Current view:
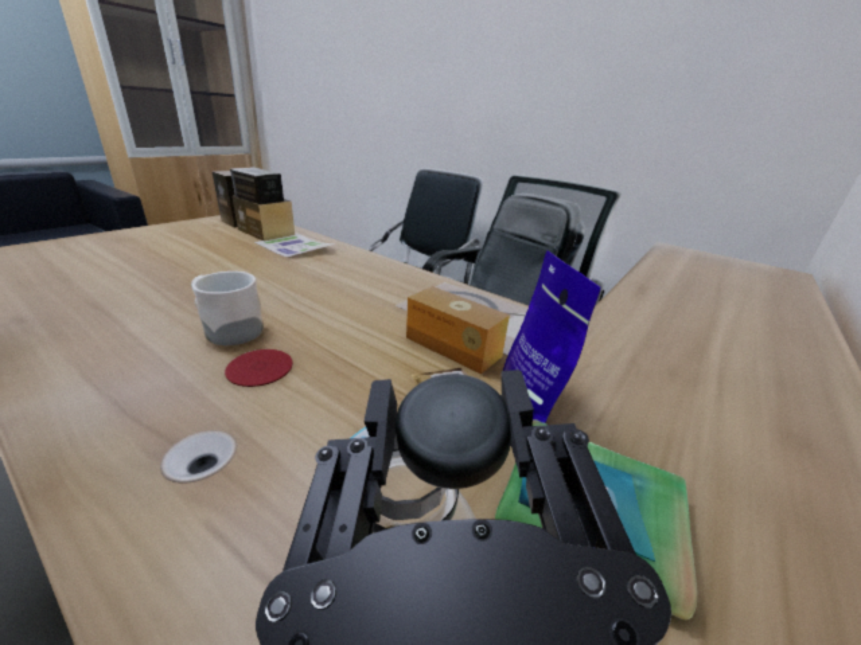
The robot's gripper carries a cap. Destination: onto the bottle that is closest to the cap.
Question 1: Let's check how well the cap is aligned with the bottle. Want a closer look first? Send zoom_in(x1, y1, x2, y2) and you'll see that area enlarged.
zoom_in(270, 260, 590, 580)
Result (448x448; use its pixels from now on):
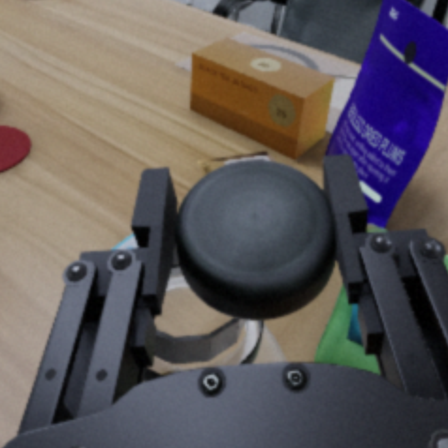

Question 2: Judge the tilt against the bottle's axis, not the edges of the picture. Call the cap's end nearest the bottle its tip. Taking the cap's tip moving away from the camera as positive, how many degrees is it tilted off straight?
13°

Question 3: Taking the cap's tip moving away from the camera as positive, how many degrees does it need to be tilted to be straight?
-13°

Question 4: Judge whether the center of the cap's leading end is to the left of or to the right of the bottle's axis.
Right

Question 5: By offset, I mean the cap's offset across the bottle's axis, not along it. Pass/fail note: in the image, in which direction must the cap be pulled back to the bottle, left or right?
Left

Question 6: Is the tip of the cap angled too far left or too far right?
Too far right

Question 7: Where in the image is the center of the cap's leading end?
(256, 244)

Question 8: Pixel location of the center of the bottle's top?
(186, 285)

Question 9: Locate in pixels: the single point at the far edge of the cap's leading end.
(256, 182)

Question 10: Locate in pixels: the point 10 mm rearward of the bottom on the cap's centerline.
(255, 222)

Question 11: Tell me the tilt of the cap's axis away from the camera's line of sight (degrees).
33

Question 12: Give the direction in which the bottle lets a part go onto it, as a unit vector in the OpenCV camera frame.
[-0.06, 0.88, 0.48]

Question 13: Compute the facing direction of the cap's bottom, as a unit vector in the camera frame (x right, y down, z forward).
[0.07, 0.75, 0.65]

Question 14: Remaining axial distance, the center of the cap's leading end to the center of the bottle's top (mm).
16.8 mm

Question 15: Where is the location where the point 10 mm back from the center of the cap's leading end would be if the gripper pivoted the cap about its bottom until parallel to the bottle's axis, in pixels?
(260, 215)

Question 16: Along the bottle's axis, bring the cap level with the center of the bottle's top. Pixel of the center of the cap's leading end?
(250, 288)
